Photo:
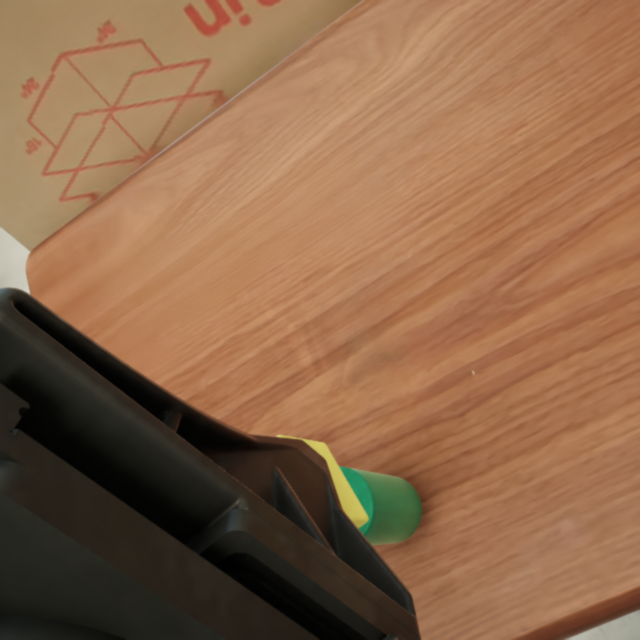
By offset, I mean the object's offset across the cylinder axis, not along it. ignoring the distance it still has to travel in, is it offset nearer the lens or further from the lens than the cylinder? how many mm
nearer the lens, 3 mm
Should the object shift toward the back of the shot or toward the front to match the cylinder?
Toward the back
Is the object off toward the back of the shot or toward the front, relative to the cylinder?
Toward the front
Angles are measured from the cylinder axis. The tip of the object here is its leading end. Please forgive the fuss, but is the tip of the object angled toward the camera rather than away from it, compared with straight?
Yes
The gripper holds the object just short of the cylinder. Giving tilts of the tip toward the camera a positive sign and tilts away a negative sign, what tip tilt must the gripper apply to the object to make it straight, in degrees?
-5°
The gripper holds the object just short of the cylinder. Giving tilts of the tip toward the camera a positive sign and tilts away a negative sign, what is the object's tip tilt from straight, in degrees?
+5°
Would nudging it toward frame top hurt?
Yes
